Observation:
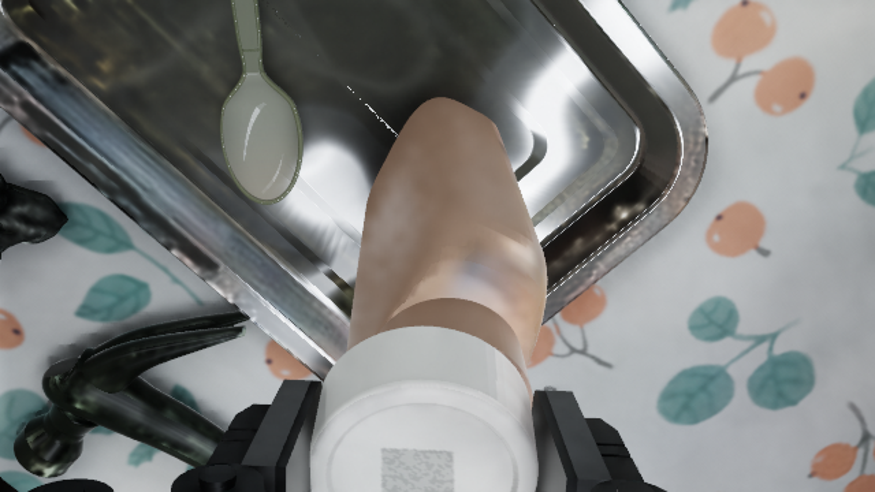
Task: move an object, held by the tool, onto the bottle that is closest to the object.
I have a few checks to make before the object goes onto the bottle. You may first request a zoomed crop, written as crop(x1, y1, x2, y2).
crop(170, 82, 580, 492)
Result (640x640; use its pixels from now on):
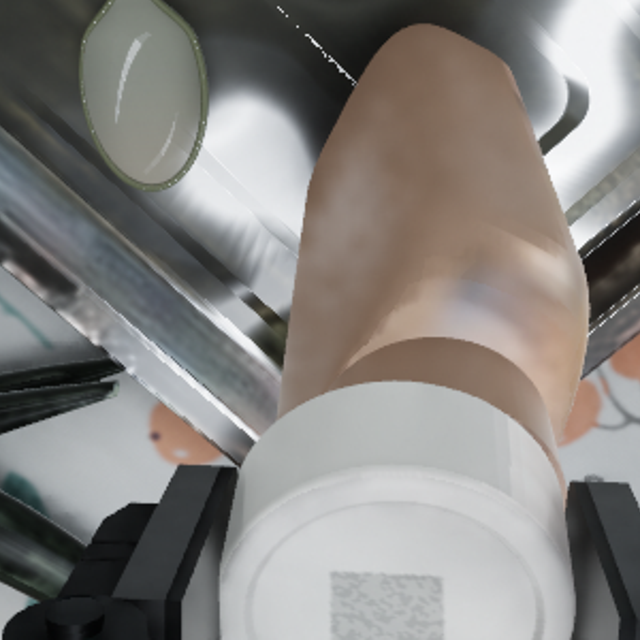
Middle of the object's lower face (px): (397, 519)
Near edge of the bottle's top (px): (431, 397)
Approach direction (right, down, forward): [-0.03, -0.40, 0.92]
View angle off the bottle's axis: 34.8°
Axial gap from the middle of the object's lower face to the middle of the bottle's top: 16 mm
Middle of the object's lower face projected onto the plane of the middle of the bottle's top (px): (395, 449)
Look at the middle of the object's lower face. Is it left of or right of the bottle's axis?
Left
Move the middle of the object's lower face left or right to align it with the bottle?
Right
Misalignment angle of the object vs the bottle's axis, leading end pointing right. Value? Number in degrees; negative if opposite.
2.3
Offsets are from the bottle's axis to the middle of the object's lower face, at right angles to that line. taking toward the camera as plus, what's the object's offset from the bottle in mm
+11 mm
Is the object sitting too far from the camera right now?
No
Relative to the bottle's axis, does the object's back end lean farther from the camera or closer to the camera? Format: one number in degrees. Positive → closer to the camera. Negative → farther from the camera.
-3.5
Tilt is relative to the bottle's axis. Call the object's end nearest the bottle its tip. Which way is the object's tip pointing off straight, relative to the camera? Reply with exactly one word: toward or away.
toward
